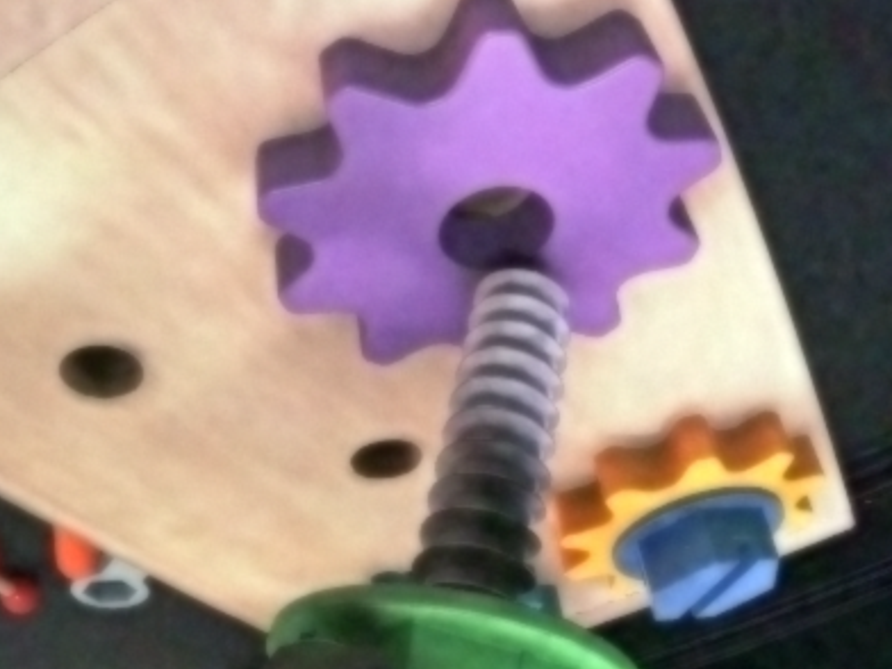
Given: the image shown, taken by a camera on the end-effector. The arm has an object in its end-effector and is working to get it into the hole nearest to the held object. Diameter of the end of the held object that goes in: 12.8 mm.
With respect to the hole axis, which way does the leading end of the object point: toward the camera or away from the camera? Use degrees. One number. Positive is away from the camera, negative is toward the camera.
8

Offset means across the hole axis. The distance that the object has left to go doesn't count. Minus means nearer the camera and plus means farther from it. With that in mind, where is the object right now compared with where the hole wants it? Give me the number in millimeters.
+8.4 mm

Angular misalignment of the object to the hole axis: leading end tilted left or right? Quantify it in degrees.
right, 18 degrees

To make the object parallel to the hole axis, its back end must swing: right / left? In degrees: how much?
right, 18 degrees

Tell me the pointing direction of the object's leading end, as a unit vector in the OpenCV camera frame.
[0.17, -0.74, 0.65]

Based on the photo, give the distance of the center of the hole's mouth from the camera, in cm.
11.3 cm

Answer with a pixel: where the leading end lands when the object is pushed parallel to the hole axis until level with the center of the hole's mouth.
(515, 275)

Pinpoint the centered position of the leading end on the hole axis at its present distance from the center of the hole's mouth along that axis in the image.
(503, 254)

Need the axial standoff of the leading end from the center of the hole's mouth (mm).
3.7 mm

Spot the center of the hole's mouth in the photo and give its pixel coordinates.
(497, 230)

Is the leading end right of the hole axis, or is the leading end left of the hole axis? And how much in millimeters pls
right, 0.7 mm

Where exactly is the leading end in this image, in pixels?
(521, 299)
